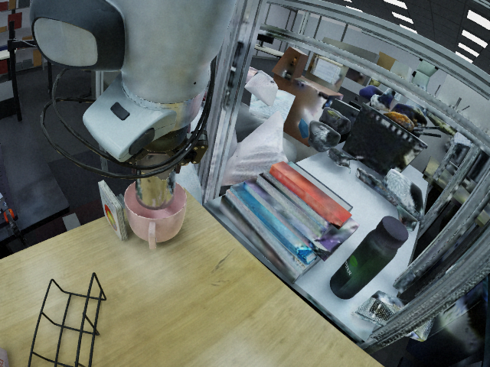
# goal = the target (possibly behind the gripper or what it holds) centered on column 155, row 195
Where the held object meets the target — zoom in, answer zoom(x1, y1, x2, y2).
zoom(90, 130, 220, 260)
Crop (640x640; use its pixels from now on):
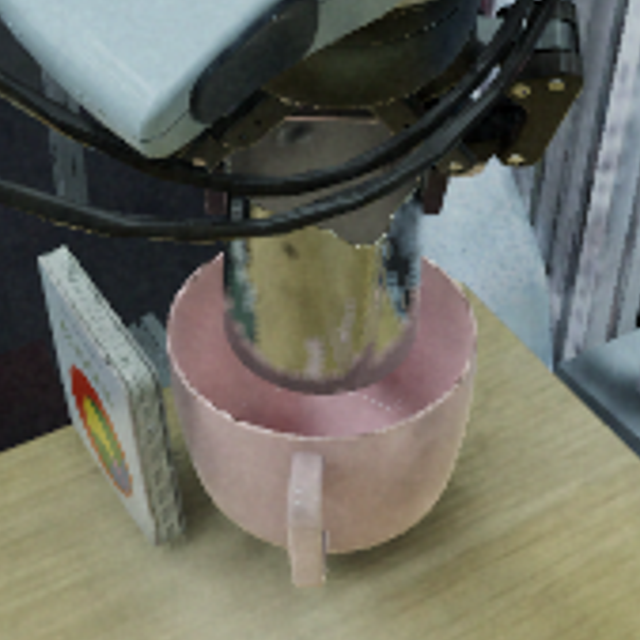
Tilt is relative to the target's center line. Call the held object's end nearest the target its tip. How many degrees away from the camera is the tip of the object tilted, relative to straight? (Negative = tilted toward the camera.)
8°
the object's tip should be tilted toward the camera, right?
yes
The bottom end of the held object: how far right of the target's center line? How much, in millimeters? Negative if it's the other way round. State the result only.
0
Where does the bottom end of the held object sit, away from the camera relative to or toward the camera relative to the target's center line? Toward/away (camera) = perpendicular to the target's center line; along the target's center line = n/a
Toward
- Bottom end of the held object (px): (321, 315)
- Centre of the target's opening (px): (322, 323)
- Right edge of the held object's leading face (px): (420, 316)
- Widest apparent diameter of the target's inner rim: 301 px
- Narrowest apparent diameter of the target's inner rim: 205 px
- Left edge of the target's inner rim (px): (171, 323)
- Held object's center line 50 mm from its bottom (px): (323, 223)
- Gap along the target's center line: 13 mm
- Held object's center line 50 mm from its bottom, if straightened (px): (321, 211)
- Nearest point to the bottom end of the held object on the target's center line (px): (322, 299)
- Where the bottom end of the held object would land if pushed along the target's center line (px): (321, 340)
